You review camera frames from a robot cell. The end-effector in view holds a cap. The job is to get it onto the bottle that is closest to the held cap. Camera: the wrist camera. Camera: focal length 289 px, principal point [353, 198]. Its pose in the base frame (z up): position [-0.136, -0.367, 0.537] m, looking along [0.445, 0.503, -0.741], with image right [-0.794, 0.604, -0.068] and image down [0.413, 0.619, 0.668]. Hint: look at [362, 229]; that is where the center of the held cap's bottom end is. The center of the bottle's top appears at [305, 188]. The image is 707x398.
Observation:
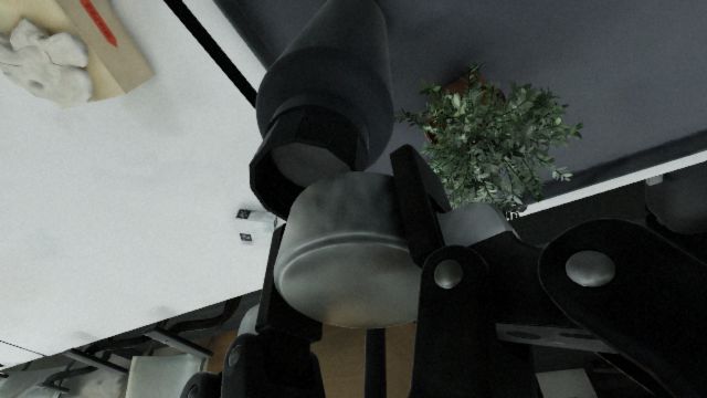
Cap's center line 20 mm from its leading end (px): [360, 280]
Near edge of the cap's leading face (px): [379, 172]
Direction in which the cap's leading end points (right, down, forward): [0.05, -0.68, 0.73]
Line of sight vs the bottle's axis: 42°
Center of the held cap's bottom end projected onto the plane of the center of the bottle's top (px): [364, 197]

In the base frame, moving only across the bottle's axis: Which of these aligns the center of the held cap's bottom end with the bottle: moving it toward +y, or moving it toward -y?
-y

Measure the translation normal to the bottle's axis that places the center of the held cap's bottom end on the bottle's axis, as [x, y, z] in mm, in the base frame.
[15.9, -16.0, 0.0]

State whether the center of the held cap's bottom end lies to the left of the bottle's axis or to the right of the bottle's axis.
Right

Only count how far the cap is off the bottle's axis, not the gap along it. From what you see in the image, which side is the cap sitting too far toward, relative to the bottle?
The right

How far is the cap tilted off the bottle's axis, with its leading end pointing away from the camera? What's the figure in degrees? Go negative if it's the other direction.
-1

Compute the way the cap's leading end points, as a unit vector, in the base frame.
[0.01, -0.02, -1.00]

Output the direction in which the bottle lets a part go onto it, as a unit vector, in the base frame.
[0.00, 0.00, -1.00]

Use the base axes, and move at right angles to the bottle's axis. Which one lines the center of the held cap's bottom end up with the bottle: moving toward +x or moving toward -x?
+x
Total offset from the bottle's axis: 23 mm
